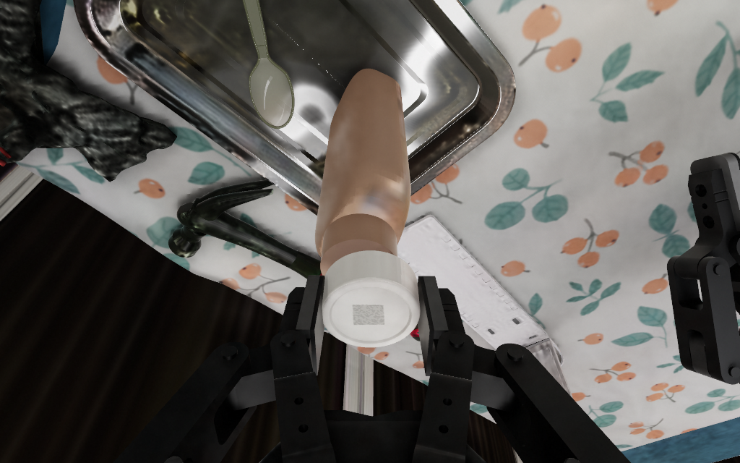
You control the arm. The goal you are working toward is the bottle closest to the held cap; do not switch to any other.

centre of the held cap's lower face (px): (370, 286)
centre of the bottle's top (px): (359, 268)
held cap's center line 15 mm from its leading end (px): (370, 311)
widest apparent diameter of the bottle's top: 78 px
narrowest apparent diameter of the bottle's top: 54 px
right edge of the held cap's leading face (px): (417, 286)
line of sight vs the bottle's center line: 46°
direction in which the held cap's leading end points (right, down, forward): [0.00, -0.60, 0.80]
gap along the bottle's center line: 14 mm
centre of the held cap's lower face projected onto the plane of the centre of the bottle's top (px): (370, 262)

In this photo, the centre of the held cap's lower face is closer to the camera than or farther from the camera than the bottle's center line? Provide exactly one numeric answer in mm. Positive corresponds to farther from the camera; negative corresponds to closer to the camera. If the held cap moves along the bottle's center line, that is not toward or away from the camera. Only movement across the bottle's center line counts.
-4

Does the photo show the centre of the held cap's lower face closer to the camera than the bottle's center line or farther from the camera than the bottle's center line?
closer

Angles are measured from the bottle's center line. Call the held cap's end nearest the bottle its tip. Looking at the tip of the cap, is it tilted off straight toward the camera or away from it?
Away

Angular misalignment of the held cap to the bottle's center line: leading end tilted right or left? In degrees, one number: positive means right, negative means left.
0

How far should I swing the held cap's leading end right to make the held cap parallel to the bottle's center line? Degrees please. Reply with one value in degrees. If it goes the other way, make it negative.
0
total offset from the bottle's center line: 6 mm
